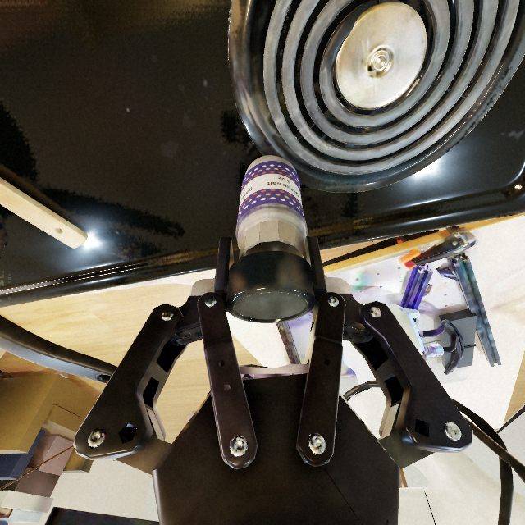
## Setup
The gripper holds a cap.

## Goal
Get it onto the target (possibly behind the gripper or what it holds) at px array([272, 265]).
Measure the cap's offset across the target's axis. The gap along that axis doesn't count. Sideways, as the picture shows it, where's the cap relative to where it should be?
Too far left
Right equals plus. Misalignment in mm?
-1.5 mm
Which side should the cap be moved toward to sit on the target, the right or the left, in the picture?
right
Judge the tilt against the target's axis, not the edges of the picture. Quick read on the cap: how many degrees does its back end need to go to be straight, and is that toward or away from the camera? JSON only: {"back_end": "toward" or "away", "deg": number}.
{"back_end": "toward", "deg": 14}
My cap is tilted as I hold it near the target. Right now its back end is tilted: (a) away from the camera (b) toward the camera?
a
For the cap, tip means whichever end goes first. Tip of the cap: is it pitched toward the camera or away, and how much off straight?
Toward, 14°
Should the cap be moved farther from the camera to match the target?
Yes
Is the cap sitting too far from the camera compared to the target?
No
